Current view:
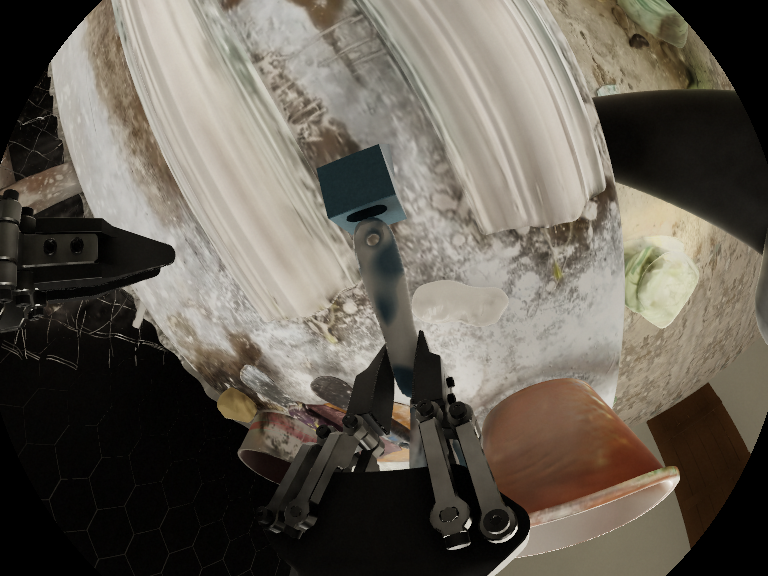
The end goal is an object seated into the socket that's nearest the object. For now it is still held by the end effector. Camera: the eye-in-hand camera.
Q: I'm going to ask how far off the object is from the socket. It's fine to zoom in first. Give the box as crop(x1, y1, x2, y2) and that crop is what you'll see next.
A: crop(290, 140, 490, 340)
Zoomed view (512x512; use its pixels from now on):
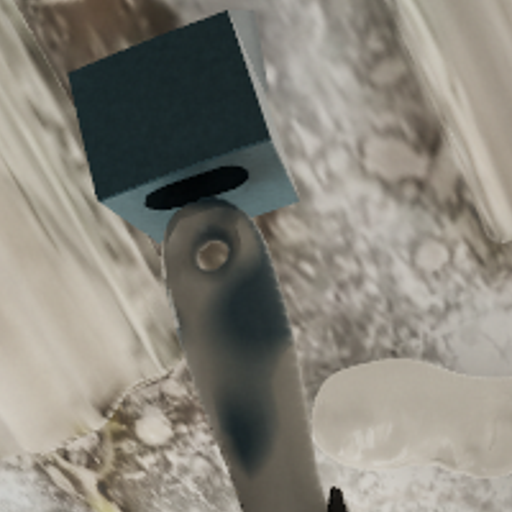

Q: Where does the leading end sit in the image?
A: [198, 203]

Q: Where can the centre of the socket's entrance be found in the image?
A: [196, 188]

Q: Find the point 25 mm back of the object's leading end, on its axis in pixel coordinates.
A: [226, 298]

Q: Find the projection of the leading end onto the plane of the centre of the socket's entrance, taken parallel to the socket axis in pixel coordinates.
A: [195, 192]

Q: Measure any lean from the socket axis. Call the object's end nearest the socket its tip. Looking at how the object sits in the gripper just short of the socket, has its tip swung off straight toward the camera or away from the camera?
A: Its tip has swung 5.2° away from the camera.

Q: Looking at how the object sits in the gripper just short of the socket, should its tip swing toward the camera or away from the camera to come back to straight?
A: Its tip should swing 5.2° toward the camera.

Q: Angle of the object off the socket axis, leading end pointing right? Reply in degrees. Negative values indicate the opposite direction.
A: -0.6

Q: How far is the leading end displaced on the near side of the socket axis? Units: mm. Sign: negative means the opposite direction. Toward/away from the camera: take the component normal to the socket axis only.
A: -2.2

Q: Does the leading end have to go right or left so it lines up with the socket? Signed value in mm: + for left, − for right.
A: -0.5

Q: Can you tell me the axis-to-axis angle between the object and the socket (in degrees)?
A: 5.3
